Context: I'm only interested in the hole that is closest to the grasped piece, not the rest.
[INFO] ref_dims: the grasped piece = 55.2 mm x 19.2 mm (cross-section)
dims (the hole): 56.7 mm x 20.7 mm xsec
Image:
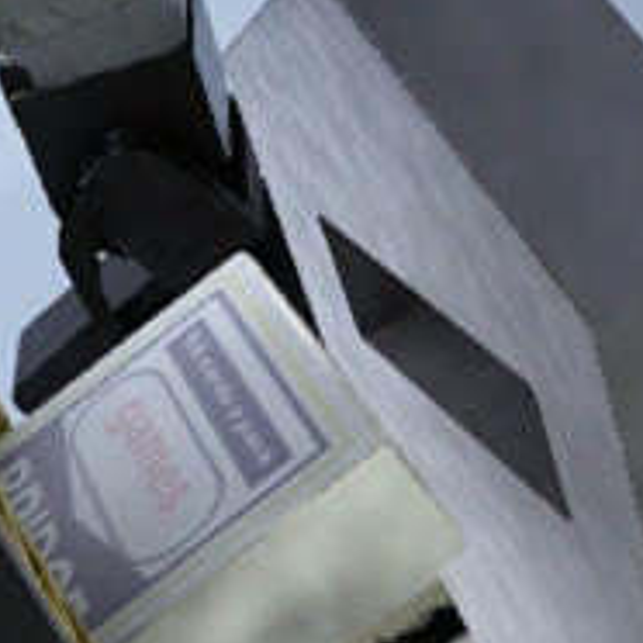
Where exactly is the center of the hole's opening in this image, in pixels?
(435, 358)
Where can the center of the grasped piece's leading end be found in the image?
(350, 384)
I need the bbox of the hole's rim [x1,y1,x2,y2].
[315, 210, 574, 527]
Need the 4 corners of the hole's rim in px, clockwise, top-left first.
(315, 210), (533, 386), (574, 527), (358, 335)
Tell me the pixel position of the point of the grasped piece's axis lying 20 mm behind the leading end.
(221, 485)
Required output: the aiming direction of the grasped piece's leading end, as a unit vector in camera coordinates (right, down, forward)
[0.79, -0.61, -0.03]
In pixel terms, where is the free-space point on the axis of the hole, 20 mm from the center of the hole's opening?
(296, 434)
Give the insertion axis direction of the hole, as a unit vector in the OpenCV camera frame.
[0.86, -0.47, 0.21]
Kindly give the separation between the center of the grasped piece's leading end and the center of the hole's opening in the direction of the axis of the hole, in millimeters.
11.4
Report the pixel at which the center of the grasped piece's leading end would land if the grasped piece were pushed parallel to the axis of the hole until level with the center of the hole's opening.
(429, 341)
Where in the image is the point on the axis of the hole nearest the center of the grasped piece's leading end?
(357, 401)
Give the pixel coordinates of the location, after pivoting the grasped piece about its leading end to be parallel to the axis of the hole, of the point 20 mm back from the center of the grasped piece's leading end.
(207, 462)
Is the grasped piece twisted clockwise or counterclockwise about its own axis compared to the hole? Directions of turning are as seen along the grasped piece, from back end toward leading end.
Counterclockwise
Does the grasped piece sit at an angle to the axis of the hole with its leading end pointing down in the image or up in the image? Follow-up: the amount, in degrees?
9 deg up
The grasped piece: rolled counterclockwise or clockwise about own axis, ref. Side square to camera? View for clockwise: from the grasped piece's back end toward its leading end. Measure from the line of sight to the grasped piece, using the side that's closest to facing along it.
Clockwise
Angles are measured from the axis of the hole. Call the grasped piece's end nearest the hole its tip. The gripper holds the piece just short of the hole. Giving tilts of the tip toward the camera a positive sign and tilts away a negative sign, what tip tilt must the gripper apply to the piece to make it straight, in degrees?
-14°
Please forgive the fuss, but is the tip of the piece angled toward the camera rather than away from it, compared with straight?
Yes
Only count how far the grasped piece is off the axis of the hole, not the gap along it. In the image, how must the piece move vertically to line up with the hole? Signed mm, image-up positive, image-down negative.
-2.1 mm
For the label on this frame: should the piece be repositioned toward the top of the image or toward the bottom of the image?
Bottom
